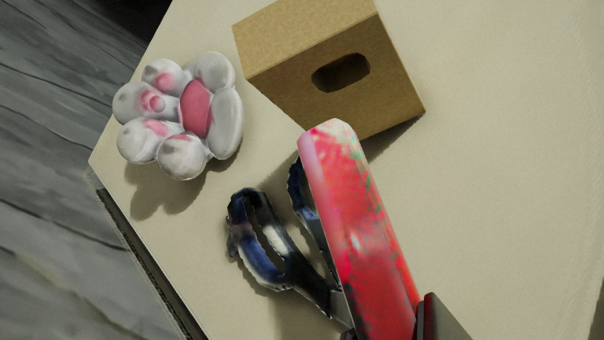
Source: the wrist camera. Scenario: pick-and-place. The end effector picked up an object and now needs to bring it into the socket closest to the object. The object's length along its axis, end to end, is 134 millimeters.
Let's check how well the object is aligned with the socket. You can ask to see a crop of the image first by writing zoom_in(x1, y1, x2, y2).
zoom_in(120, 10, 440, 330)
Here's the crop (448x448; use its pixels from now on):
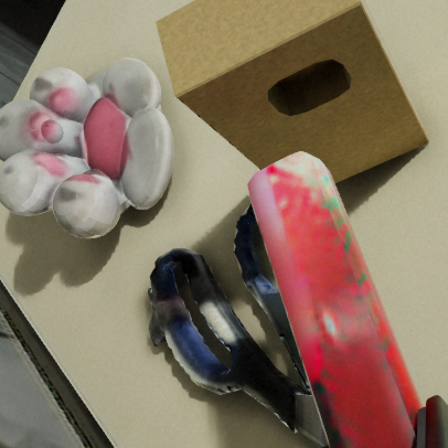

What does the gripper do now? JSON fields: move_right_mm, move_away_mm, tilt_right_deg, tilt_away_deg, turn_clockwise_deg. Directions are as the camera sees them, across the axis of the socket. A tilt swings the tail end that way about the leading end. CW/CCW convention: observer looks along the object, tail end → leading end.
{"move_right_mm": 13.6, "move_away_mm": -1.3, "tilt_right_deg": -2, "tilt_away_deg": 6, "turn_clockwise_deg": 0}
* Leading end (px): (285, 170)
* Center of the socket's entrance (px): (310, 89)
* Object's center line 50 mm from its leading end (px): (344, 336)
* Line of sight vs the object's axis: 57°
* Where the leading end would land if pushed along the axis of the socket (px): (265, 107)
